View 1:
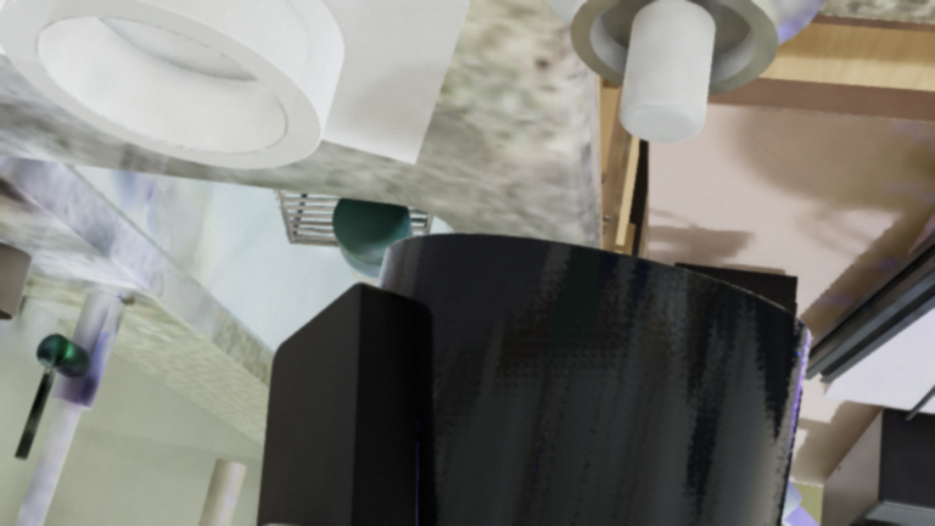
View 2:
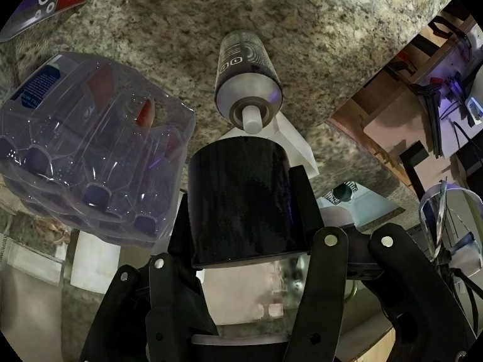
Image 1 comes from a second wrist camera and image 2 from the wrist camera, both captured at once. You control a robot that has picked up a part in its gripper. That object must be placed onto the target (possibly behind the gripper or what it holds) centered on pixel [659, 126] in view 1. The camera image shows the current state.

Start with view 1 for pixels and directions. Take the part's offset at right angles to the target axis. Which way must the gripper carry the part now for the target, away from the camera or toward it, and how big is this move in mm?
Away from the camera, 8.3 mm.
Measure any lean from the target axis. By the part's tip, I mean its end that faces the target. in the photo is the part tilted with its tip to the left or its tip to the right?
right
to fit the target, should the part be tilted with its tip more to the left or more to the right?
left
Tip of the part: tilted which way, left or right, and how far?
2° to the right
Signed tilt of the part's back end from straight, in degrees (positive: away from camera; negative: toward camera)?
+8°
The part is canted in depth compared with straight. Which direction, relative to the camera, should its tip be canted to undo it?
Away from the camera
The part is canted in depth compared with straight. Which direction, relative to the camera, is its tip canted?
Toward the camera
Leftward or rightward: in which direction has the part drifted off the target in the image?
Leftward
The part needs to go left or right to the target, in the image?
Right
